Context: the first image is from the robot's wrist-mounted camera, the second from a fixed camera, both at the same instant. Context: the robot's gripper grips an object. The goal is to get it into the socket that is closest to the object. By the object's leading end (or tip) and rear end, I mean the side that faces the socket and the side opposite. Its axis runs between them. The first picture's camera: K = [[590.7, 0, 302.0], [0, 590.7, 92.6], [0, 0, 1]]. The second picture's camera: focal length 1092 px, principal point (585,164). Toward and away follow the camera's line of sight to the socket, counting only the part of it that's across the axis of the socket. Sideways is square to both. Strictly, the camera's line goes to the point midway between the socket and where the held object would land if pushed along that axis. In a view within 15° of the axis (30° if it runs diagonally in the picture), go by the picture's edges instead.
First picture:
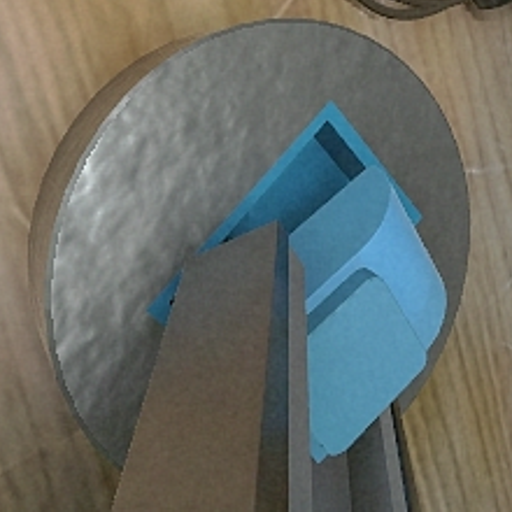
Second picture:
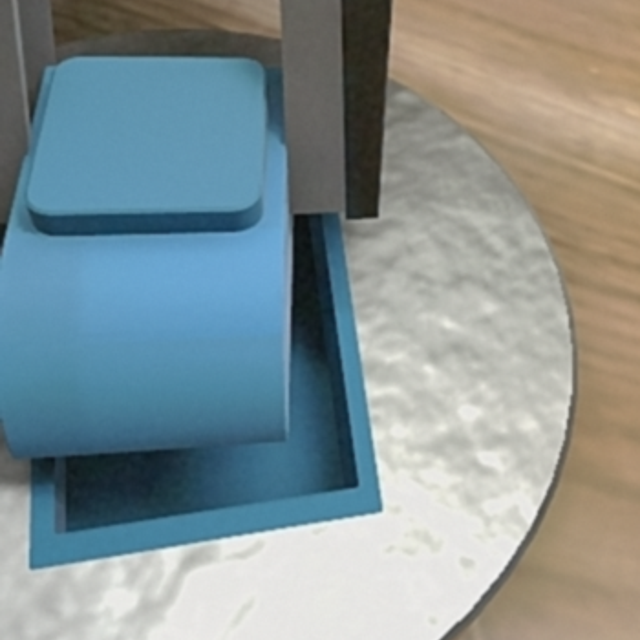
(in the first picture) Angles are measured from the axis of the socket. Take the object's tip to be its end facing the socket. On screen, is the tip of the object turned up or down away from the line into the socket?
up
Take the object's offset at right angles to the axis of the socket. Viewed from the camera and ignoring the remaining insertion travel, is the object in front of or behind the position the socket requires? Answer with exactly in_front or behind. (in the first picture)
behind
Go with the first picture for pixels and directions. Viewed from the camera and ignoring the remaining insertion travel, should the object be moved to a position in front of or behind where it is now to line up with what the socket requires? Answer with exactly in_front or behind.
in_front
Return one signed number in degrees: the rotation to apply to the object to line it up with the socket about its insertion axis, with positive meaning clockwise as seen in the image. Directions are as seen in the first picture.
-7
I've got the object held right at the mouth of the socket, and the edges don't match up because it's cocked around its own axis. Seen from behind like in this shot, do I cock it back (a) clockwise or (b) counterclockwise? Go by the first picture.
b
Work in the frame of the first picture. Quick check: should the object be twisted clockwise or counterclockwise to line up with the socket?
counterclockwise
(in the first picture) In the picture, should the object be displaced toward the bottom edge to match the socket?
No
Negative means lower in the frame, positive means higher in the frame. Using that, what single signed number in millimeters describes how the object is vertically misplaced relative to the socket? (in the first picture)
-3.0 mm
